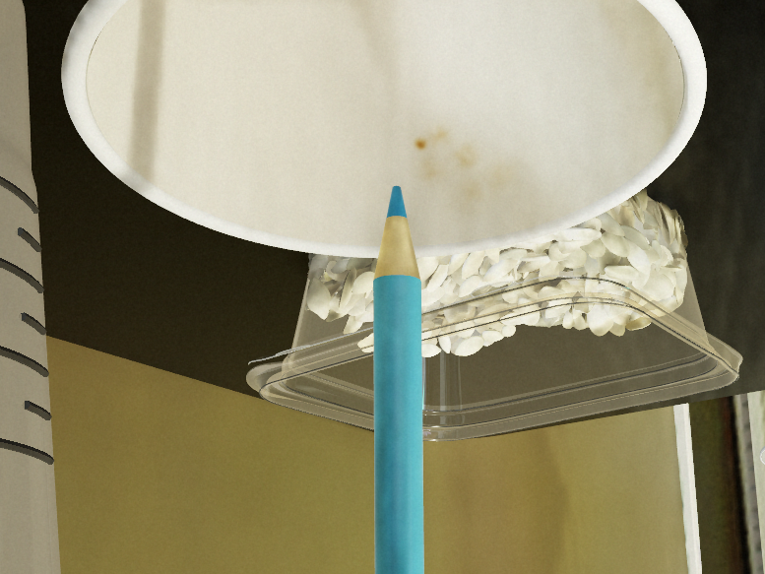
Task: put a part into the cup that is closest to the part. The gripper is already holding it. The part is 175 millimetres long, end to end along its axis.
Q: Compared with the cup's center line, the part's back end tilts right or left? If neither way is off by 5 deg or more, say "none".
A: none
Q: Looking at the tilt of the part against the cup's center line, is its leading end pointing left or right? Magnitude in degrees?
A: right, 1 deg
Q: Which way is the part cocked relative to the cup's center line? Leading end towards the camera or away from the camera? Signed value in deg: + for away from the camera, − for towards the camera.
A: -6
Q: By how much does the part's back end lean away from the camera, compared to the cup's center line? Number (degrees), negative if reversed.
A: 6
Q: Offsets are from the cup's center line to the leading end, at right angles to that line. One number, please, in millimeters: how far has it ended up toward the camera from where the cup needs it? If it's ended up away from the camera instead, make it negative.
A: -5.6 mm
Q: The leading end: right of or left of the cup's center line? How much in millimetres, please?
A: right, 0.6 mm
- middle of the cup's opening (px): [391, 137]
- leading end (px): [396, 185]
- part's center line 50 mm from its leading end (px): [399, 521]
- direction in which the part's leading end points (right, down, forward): [-0.01, -1.00, 0.09]
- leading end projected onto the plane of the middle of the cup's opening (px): [395, 156]
